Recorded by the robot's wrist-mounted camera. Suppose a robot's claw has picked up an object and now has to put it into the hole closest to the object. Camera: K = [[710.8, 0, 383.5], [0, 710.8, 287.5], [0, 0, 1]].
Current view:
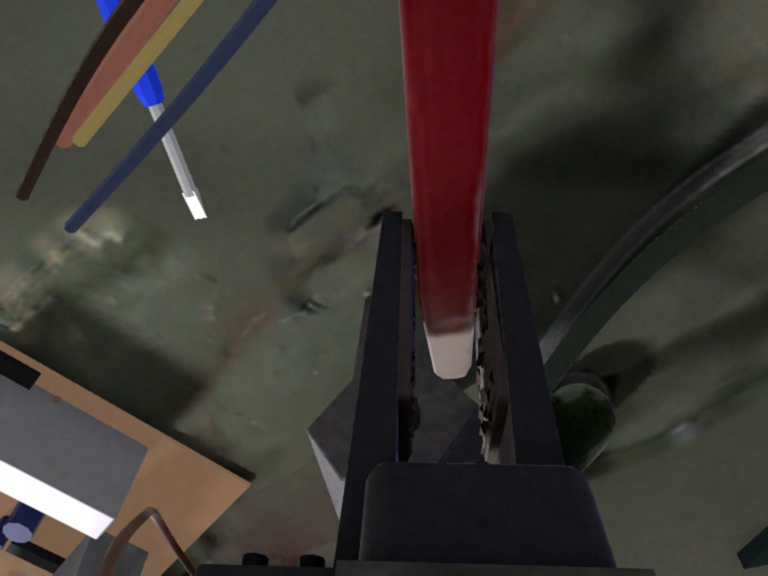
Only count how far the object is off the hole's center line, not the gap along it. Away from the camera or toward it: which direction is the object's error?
Toward the camera.

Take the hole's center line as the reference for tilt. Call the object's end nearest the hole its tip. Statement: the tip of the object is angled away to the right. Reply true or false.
false

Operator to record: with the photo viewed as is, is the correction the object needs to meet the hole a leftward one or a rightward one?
Leftward

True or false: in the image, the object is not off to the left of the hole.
True

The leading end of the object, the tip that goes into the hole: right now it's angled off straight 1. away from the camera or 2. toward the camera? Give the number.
1

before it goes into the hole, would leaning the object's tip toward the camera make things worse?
no
